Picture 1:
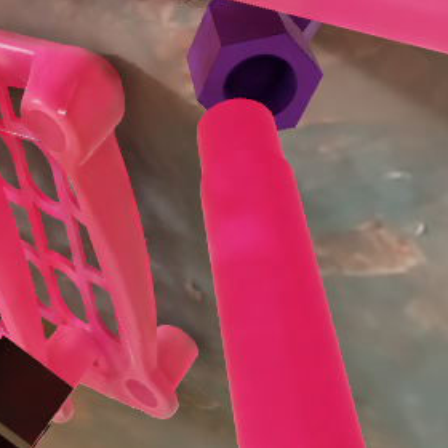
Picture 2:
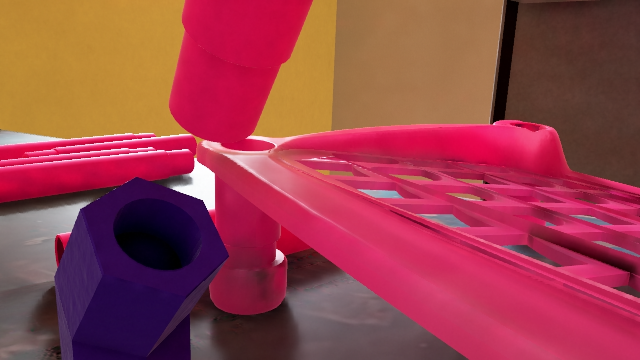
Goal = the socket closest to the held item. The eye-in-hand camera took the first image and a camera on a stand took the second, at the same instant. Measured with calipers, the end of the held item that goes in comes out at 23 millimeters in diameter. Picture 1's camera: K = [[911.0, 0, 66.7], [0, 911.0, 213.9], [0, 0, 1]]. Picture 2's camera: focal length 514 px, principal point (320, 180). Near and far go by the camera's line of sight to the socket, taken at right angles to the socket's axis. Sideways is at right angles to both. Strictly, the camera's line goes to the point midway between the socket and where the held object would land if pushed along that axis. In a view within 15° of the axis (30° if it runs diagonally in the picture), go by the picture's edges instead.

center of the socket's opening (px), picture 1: (260, 88)
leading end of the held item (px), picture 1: (235, 127)
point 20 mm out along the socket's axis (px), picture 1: (271, 118)
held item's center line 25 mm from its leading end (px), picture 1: (246, 185)
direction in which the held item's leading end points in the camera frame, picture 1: [0.00, -0.70, 0.71]
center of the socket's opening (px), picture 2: (159, 232)
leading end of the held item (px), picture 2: (213, 114)
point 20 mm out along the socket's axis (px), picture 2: (185, 184)
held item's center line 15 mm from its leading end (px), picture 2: (228, 66)
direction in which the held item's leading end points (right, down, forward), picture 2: [-0.37, 0.68, 0.64]
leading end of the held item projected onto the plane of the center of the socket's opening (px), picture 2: (170, 196)
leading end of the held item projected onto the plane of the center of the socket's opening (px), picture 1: (219, 75)

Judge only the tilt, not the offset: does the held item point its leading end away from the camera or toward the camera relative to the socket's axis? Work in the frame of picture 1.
toward

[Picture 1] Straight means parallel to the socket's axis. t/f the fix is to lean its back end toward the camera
true

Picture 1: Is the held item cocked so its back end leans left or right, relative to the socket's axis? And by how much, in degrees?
4 degrees left

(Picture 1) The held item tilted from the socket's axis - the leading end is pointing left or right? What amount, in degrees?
4 degrees right

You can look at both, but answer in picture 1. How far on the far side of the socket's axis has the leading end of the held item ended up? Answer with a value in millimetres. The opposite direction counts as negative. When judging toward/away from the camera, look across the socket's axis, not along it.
-9.6

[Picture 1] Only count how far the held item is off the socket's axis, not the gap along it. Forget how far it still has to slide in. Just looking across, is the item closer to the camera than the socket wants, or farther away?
closer

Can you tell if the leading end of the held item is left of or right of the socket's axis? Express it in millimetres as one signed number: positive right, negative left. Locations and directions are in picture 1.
-11.0

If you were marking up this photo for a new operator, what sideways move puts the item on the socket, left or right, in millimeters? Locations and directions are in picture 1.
Right, 11.0 mm
